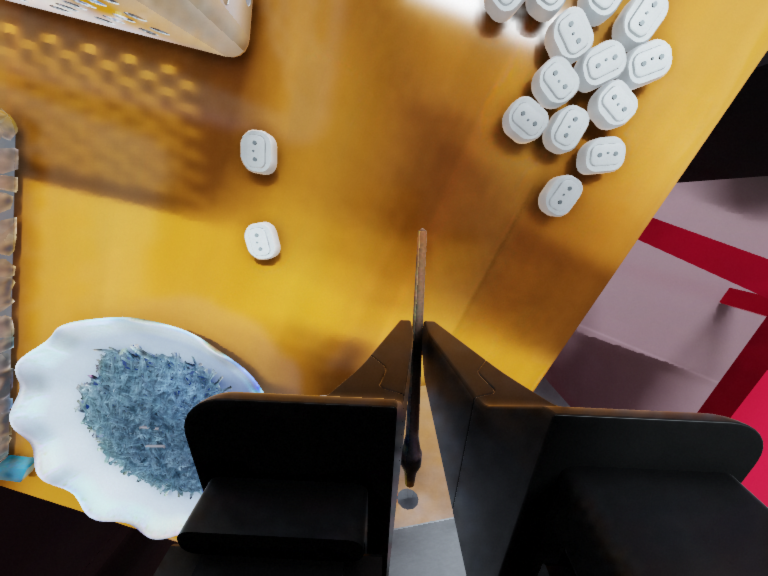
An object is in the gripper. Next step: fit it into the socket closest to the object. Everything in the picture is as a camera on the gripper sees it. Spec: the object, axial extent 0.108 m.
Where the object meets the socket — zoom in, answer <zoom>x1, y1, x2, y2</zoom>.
<zoom>330, 420, 460, 550</zoom>
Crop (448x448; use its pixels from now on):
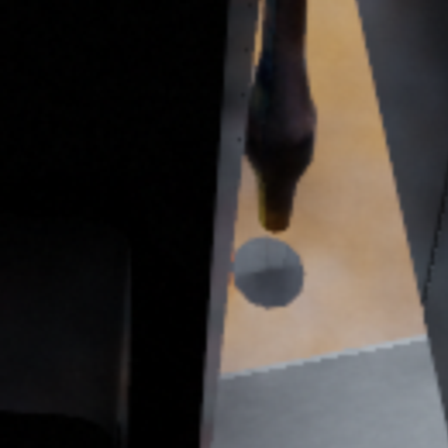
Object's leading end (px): (274, 219)
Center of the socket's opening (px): (267, 271)
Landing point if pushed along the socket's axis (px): (269, 288)
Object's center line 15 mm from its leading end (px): (279, 115)
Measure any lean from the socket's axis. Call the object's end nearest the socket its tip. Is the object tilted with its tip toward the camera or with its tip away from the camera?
It's tilted 4° with its tip toward the camera.
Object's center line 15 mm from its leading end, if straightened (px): (281, 123)
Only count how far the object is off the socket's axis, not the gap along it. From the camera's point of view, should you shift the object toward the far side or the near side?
The far side
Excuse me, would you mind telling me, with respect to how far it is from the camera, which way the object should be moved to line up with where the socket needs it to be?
Farther from the camera
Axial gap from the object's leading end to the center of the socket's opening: 11.5 mm
